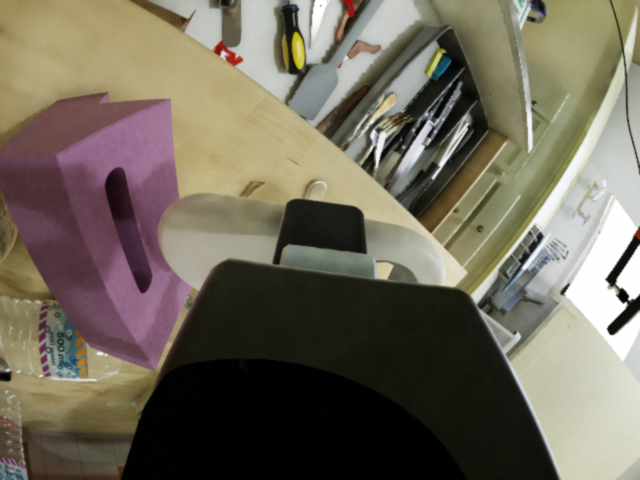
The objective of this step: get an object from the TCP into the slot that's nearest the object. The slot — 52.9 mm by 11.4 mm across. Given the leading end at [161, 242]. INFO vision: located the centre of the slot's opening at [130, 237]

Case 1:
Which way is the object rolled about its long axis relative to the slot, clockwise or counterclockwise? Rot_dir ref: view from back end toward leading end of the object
Counterclockwise
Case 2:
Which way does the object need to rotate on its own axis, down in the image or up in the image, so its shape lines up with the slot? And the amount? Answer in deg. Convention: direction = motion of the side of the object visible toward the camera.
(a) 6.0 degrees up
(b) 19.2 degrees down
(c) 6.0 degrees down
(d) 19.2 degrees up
a
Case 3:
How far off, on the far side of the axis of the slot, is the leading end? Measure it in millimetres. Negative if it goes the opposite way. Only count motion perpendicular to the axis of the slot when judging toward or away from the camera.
+9.8
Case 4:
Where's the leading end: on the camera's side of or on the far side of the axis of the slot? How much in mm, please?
Far side, 9.8 mm
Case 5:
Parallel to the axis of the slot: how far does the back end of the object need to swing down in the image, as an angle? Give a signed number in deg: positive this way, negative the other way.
-2.8
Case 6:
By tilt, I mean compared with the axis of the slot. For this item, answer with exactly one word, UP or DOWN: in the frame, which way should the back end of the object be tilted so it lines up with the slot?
UP
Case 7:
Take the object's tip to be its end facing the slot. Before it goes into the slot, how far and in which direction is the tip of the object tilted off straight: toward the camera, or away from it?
2.0° away from the camera
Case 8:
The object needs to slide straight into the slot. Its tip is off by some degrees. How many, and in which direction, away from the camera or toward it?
2.0 degrees, away from the camera.
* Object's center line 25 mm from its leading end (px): [220, 255]
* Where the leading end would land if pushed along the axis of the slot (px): [144, 239]
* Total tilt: 3.4 degrees
